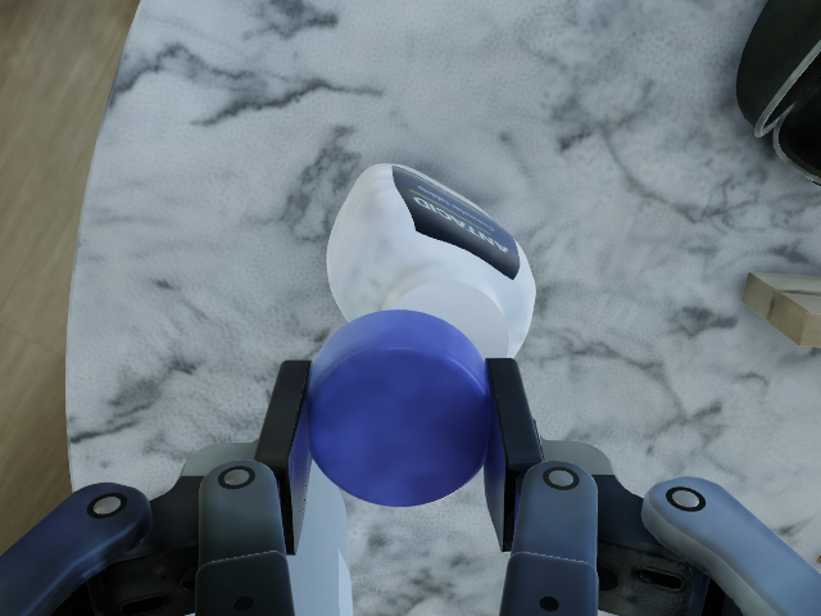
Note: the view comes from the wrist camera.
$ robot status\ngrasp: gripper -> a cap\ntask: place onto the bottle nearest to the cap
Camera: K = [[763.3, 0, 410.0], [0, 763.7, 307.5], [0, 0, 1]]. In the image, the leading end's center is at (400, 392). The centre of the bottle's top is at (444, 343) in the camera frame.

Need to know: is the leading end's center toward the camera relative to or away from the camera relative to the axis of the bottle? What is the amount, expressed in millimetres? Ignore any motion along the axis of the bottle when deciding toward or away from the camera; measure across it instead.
Toward, 7.2 mm
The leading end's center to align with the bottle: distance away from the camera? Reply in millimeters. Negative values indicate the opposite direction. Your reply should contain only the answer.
7.2
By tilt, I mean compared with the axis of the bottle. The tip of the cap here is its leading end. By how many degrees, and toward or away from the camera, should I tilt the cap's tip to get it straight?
4 degrees, away from the camera.
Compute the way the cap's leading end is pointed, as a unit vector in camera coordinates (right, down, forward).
[-0.01, -0.40, 0.92]
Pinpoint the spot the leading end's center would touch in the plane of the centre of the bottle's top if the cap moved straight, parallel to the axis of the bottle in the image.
(396, 324)
